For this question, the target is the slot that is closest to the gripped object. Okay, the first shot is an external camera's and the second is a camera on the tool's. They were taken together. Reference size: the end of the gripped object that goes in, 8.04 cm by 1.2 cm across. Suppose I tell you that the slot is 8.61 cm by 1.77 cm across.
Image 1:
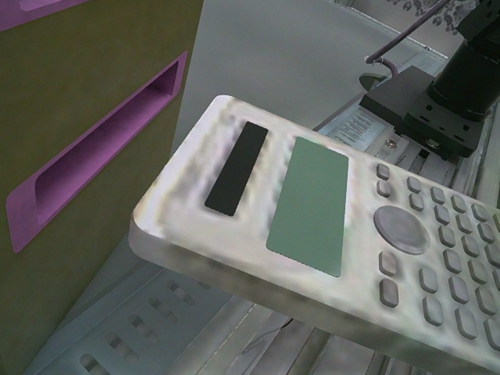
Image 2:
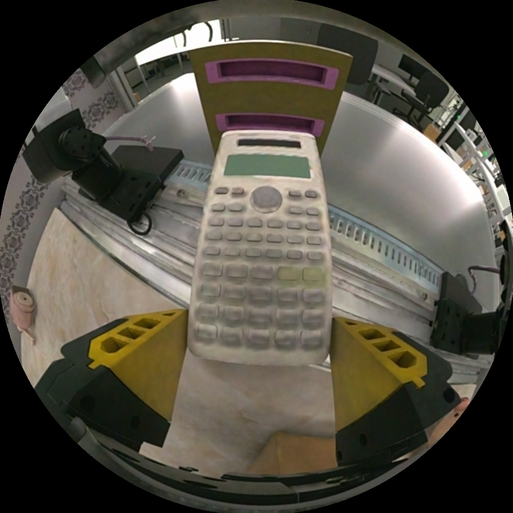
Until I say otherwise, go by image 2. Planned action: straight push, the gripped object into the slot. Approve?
Yes. It's lined up and straight, so guide it straight in.
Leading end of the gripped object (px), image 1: (179, 153)
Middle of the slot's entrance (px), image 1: (124, 125)
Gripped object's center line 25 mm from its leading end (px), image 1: (247, 181)
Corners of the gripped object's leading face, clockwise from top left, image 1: (217, 92), (210, 116), (123, 243), (126, 215)
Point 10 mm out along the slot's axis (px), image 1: (151, 137)
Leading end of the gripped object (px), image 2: (268, 134)
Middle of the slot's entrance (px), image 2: (269, 122)
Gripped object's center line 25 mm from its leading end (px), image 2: (268, 151)
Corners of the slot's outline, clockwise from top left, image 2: (224, 115), (315, 120), (312, 134), (226, 129)
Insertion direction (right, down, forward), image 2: [0.08, -0.96, 0.28]
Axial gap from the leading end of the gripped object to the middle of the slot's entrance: 20.5 mm
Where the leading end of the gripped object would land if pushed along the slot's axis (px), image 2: (269, 123)
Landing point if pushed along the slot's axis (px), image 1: (123, 129)
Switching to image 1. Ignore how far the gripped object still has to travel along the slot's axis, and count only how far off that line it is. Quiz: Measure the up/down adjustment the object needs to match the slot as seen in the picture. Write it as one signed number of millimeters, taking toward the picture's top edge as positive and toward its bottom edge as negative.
+1.4 mm
